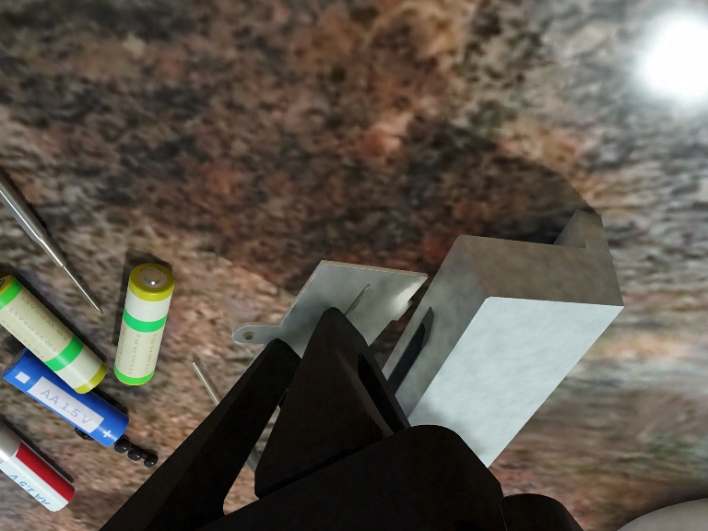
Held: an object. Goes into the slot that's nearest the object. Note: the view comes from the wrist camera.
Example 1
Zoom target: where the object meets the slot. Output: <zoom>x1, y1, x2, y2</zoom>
<zoom>150, 100, 530, 480</zoom>
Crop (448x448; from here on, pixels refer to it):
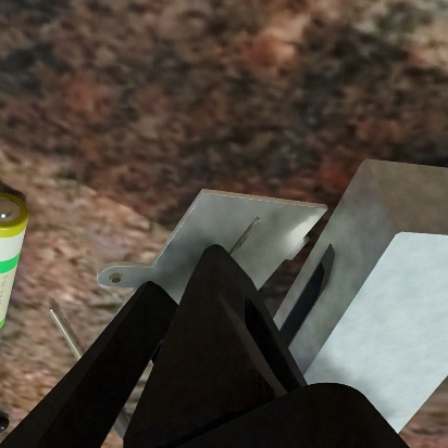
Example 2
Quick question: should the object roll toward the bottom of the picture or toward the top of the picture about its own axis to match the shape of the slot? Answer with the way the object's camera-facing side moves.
up
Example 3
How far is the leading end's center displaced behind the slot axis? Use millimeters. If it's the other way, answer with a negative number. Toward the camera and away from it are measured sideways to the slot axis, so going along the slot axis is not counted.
-2.4
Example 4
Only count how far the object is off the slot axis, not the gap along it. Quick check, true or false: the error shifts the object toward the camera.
True
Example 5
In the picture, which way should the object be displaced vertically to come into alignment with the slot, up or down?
Down
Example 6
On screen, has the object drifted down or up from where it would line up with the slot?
Up
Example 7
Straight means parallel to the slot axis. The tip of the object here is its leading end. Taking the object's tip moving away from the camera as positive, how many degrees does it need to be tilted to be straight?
-10°
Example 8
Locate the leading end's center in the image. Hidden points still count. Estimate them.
[269, 284]
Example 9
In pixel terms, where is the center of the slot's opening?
[276, 351]
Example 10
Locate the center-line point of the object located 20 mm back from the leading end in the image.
[197, 279]
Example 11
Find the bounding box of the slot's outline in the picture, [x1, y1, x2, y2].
[237, 263, 321, 418]
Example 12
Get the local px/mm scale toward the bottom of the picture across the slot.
4.2
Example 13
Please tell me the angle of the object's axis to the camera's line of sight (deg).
55
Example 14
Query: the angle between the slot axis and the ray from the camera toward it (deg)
65
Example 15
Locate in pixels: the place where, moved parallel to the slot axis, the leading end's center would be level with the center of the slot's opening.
[281, 284]
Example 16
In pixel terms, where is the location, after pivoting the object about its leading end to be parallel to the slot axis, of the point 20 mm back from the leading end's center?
[190, 280]
